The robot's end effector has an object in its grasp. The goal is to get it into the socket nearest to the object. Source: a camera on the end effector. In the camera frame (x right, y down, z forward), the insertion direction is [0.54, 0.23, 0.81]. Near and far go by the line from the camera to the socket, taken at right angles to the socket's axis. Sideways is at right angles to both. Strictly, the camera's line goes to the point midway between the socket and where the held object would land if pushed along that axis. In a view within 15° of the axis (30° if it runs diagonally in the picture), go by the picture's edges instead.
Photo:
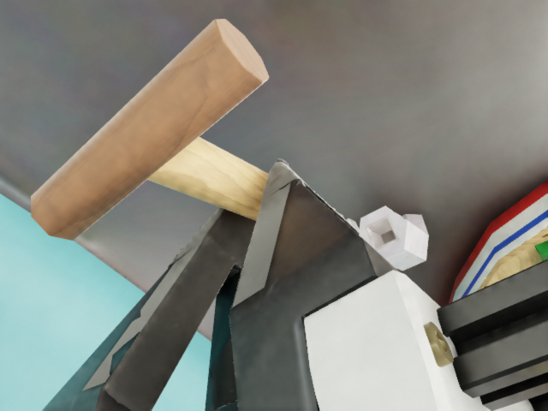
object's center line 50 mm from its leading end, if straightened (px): [293, 212]
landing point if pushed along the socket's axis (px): [382, 251]
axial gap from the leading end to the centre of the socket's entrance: 35 mm
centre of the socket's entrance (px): [381, 233]
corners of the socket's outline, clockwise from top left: [367, 228], [387, 217], [396, 238], [375, 248]

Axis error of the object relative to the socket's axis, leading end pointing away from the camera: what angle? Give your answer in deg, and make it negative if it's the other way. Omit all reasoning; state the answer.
-4

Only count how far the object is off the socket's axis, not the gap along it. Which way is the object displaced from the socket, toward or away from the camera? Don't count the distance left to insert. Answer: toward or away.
toward

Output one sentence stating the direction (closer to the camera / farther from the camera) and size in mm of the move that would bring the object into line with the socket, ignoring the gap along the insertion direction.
Move it 5 mm farther from the camera.
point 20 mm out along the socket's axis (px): [366, 225]
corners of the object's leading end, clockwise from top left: [341, 235], [358, 225], [366, 243], [349, 253]
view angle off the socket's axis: 22°
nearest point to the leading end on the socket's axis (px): [353, 218]
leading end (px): [353, 239]
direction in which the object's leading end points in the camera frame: [0.58, 0.26, 0.77]
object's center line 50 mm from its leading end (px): [285, 208]
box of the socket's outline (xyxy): [367, 217, 396, 248]
